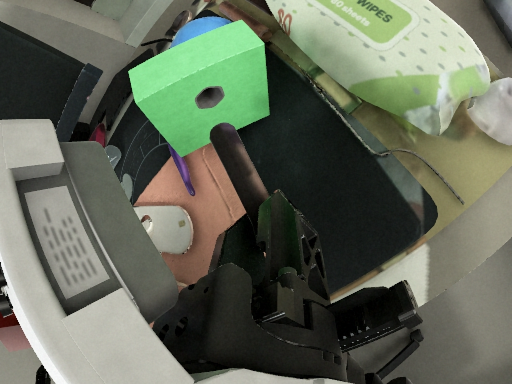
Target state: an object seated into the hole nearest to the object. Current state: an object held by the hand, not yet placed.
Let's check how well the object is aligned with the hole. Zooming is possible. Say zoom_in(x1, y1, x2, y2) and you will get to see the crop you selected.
zoom_in(130, 60, 320, 250)
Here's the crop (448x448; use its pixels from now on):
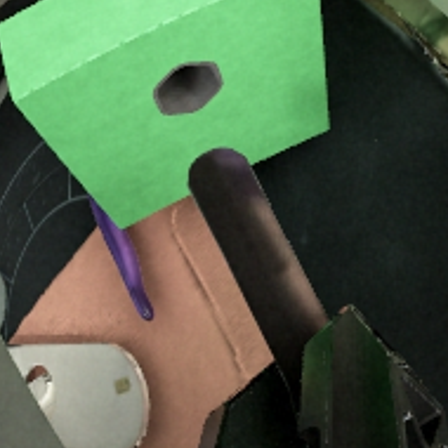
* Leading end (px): (212, 164)
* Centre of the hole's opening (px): (188, 89)
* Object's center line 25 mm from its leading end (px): (245, 229)
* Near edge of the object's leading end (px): (204, 148)
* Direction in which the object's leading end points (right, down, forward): [-0.42, -0.82, 0.40]
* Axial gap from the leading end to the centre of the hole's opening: 30 mm
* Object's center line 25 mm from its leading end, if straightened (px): (247, 233)
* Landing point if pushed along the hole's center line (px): (177, 94)
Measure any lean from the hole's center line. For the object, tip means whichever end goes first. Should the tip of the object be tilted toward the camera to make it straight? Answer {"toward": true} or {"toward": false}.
{"toward": true}
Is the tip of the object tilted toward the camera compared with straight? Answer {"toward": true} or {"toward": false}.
{"toward": false}
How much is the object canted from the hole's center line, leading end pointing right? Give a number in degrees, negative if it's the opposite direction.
0
